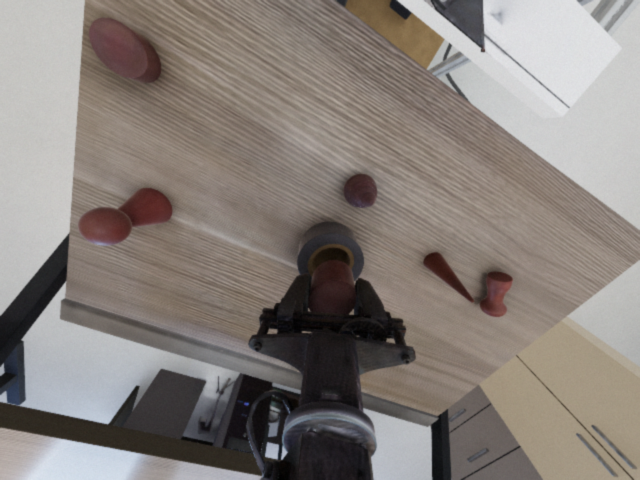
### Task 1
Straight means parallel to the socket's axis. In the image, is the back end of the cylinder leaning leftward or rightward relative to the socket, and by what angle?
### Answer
Leftward, 3.6°

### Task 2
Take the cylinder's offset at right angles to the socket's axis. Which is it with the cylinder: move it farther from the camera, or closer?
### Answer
Move it closer to the camera, 4.6 mm.

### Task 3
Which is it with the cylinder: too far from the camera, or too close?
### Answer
Too far from the camera, 4.6 mm.

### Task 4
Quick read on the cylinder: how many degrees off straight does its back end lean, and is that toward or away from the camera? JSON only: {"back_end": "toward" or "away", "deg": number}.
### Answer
{"back_end": "toward", "deg": 7.6}

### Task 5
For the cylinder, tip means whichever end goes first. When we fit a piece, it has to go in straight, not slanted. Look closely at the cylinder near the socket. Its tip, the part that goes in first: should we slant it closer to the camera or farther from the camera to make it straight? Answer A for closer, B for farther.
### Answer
A

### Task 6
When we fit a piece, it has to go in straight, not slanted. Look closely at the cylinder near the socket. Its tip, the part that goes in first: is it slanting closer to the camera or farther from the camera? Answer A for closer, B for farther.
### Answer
B
